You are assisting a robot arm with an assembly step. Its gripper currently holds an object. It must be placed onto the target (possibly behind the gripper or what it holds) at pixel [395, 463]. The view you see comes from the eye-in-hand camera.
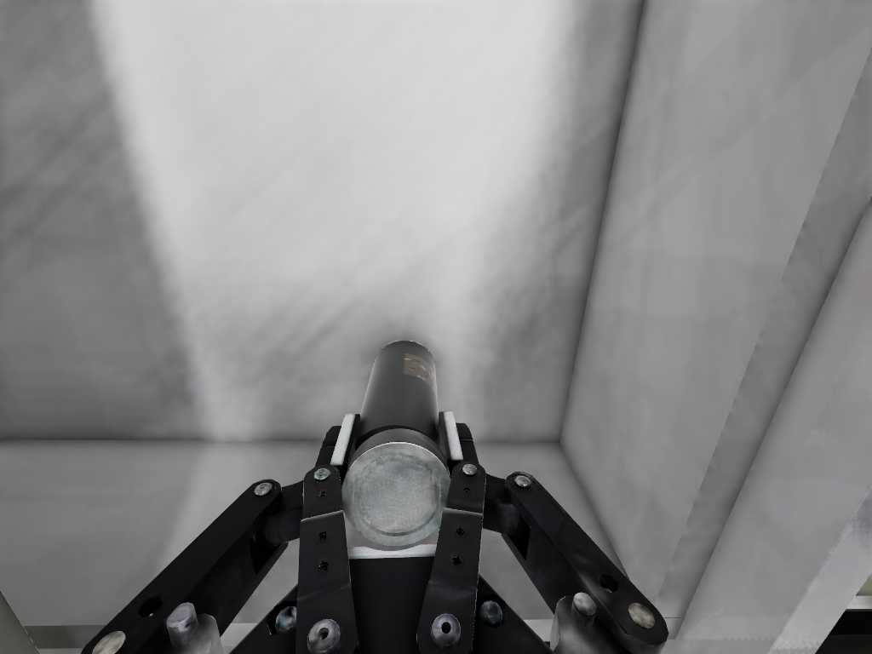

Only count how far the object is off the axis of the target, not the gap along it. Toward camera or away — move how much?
4.8 mm away from the camera.
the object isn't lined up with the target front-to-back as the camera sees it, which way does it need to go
back, away from the camera
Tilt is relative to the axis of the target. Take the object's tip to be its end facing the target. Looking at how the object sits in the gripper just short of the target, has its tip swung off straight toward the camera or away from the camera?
Its tip has swung 15° away from the camera.
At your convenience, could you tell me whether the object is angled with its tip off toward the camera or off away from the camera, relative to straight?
Away
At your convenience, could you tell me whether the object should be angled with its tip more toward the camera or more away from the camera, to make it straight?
Toward
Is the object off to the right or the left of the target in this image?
The right
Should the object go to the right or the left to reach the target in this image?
The left
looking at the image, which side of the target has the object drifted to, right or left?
right
